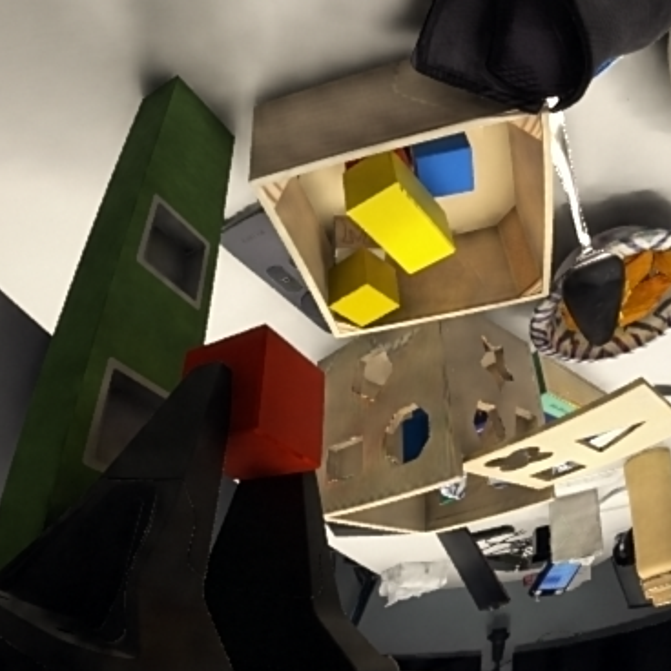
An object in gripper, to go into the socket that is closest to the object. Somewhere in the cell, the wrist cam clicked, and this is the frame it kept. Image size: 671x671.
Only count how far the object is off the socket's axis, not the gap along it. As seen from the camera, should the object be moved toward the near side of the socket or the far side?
near
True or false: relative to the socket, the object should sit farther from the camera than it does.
False
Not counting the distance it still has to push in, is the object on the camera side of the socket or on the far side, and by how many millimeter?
On the far side, 1.7 mm.
